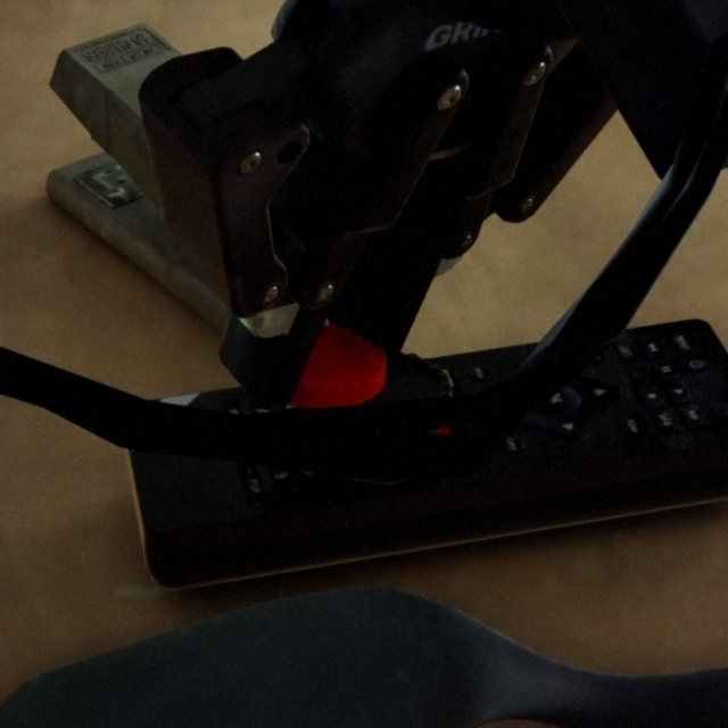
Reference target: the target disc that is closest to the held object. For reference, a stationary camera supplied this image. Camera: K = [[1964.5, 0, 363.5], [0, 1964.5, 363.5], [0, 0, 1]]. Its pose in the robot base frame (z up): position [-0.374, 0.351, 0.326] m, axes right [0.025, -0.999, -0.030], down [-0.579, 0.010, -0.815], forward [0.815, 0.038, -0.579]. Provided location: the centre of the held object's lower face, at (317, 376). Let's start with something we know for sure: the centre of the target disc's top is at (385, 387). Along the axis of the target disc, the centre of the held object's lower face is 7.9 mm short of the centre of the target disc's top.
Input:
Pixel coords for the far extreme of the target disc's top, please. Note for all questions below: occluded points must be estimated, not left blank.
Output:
(382, 349)
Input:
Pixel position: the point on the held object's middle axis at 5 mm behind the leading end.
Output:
(318, 358)
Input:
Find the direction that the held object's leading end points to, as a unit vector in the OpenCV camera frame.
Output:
[-0.07, 0.87, 0.49]
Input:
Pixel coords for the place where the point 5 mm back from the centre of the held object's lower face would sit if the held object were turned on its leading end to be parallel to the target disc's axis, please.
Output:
(316, 359)
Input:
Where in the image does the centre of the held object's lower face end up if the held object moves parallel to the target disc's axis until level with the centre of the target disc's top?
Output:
(318, 402)
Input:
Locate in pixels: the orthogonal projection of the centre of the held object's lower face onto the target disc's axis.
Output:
(384, 361)
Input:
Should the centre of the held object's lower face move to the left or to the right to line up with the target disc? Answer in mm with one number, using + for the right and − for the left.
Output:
16.7
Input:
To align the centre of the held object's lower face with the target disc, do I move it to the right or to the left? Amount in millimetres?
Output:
right, 16.7 mm
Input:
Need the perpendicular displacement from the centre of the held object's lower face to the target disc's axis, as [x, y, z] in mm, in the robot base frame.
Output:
[6.1, -16.4, 0.0]
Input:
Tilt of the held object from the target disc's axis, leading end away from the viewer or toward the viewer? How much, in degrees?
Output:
toward, 5.5°
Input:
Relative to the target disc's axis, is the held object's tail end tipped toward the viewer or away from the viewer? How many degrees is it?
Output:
away, 5.5°
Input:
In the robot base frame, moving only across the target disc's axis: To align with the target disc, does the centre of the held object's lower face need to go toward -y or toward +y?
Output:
-y
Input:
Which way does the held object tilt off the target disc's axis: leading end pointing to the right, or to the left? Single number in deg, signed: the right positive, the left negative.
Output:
-6.1
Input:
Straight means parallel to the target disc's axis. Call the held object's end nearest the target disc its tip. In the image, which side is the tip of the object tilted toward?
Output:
Left
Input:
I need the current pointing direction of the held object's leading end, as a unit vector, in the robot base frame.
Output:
[-0.10, 0.10, -0.99]
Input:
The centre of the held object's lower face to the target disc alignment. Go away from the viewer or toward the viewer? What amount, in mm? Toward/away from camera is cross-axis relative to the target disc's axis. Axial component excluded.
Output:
away, 5.2 mm
